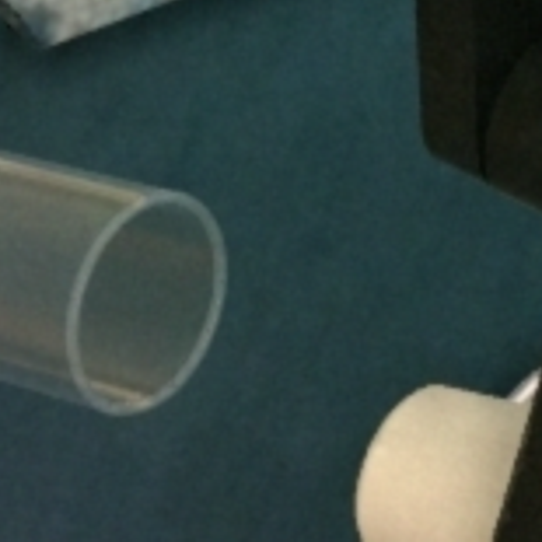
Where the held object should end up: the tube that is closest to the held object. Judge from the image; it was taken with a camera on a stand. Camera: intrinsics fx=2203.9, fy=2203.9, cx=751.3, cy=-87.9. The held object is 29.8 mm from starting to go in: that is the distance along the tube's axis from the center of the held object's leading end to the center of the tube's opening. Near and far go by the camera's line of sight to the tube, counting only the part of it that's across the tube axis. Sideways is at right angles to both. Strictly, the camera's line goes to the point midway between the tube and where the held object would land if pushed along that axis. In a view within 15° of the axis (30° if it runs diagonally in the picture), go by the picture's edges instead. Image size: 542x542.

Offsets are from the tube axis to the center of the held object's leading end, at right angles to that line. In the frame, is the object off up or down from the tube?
down
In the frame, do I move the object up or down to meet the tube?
up
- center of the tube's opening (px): (154, 304)
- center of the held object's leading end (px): (405, 467)
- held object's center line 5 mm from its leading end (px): (452, 486)
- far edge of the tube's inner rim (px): (213, 322)
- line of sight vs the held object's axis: 60°
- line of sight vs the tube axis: 51°
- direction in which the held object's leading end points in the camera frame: [-0.88, -0.20, 0.43]
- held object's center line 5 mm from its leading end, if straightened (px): (452, 481)
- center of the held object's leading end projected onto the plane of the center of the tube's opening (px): (143, 390)
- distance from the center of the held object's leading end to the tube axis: 8 mm
